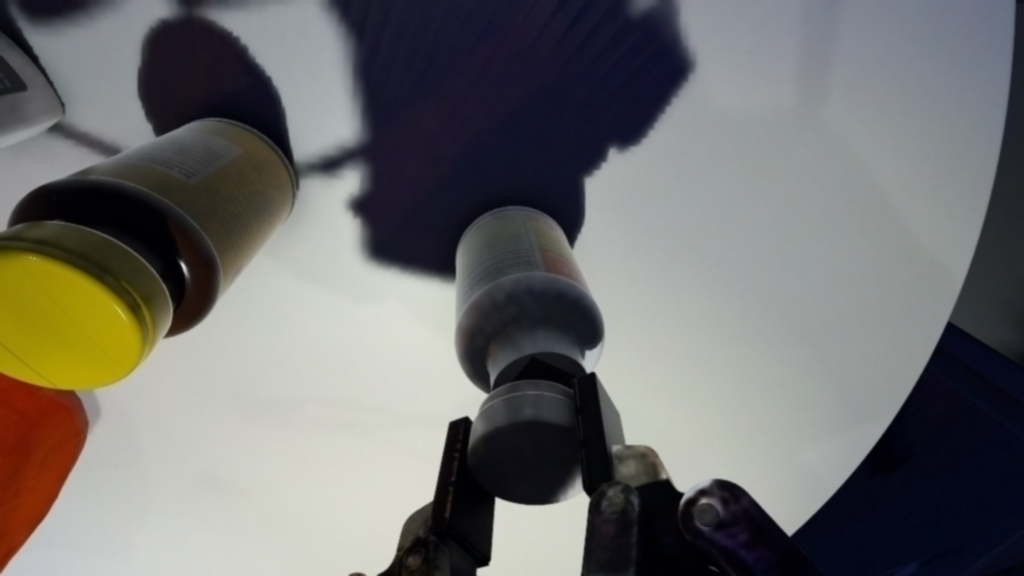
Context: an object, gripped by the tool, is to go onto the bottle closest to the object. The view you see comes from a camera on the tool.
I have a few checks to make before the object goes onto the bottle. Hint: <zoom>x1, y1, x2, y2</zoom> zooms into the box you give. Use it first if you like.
<zoom>370, 280, 610, 520</zoom>
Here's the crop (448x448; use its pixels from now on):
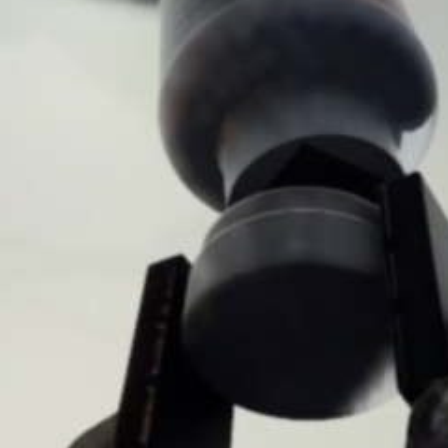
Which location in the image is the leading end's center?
[305, 263]
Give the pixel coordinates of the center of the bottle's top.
[318, 205]
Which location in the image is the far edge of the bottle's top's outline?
[329, 268]
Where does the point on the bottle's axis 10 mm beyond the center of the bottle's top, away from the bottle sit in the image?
[327, 249]
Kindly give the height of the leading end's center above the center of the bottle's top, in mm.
6 mm
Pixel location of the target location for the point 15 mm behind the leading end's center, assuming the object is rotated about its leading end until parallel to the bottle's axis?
[318, 337]
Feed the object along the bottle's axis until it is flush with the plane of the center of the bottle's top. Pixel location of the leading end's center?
[301, 239]
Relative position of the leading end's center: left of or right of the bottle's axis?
left
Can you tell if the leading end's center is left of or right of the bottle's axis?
left
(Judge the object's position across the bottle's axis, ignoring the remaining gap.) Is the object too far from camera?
Yes
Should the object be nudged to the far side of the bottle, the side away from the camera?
No
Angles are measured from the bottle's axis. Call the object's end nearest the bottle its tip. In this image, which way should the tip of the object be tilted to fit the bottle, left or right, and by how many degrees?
Left, 8 degrees
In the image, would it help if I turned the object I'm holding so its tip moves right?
No
